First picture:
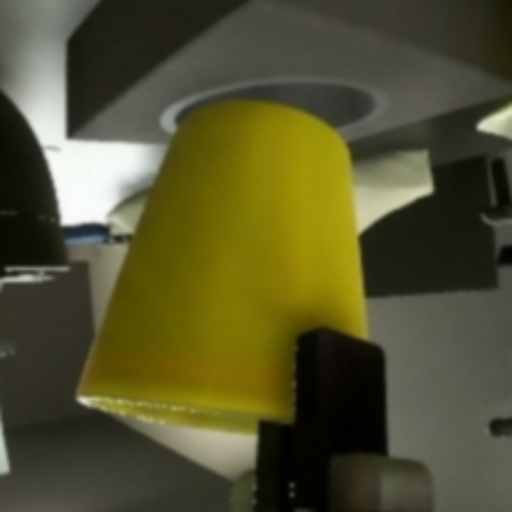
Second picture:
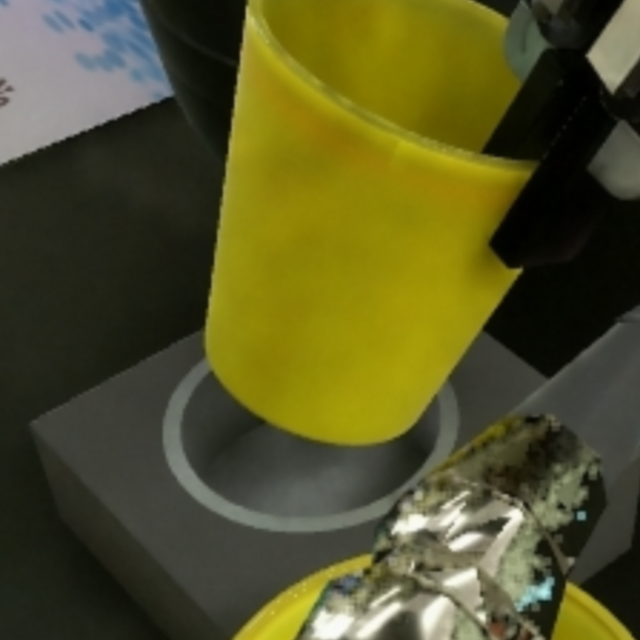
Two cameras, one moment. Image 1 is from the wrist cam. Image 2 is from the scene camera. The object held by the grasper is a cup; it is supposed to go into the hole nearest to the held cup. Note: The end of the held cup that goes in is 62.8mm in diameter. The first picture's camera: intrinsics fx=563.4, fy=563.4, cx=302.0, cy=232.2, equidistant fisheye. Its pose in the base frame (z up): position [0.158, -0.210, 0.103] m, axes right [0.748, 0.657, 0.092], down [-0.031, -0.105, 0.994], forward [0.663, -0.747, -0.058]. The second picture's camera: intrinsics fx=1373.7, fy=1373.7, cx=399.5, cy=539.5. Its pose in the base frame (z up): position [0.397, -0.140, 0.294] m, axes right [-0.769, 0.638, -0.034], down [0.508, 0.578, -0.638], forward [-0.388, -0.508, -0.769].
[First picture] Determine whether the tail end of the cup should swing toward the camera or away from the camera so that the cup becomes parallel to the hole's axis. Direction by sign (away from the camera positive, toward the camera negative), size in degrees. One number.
20
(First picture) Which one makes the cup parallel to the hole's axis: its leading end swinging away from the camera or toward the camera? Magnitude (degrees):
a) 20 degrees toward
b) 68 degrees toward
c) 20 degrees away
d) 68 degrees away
a
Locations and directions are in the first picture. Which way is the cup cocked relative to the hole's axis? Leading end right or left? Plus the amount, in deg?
right, 11 degrees
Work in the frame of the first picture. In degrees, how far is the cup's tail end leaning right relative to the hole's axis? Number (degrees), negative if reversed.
-11
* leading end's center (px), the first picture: x=261, y=150
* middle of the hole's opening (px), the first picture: x=275, y=115
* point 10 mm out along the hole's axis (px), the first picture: x=278, y=146
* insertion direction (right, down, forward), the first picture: [-0.09, -0.99, 0.06]
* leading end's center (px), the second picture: x=314, y=371
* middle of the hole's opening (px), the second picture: x=310, y=419
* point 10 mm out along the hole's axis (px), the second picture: x=307, y=389
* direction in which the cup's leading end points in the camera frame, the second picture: [-0.34, 0.69, 0.64]
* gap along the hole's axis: 11.0 mm
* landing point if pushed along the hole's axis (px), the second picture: x=318, y=403
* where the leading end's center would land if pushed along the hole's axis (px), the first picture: x=258, y=116
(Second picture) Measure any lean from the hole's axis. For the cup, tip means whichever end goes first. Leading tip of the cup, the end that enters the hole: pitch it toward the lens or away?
Away
